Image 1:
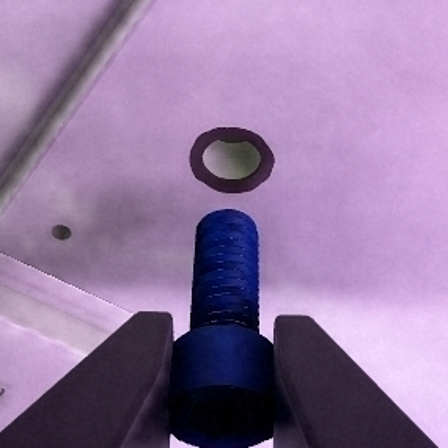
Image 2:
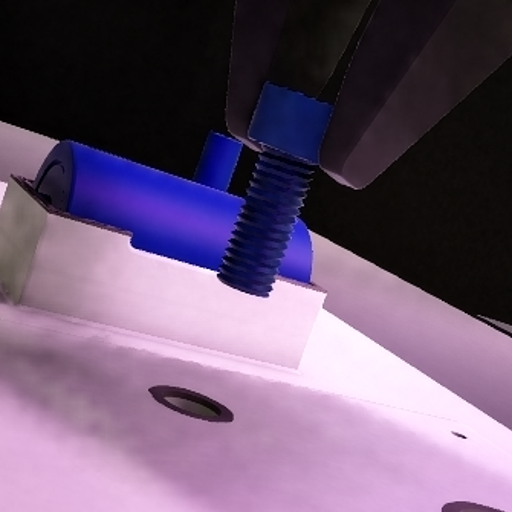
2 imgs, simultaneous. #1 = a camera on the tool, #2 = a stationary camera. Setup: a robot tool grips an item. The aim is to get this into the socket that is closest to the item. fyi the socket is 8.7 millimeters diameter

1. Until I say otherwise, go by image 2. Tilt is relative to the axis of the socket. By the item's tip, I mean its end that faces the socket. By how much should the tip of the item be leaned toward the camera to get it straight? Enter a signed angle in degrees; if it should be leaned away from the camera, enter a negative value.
2°

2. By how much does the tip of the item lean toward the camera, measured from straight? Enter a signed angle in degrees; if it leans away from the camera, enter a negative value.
-2°

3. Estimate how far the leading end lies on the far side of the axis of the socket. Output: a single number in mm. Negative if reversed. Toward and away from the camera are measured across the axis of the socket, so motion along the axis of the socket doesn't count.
2.3
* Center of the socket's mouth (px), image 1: (231,161)
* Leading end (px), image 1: (227,231)
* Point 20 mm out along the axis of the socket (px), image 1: (227,256)
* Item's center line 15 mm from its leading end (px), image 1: (224,322)
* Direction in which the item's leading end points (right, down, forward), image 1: [0.02, -0.66, 0.75]
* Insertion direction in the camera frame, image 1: [0.03, -0.63, 0.77]
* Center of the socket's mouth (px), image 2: (192,403)
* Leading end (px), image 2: (242,287)
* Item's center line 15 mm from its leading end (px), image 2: (278,188)
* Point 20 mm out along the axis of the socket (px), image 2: (239,272)
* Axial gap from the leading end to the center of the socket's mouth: 17.9 mm
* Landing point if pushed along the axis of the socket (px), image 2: (201,402)
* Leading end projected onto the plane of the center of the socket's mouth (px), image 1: (230,147)
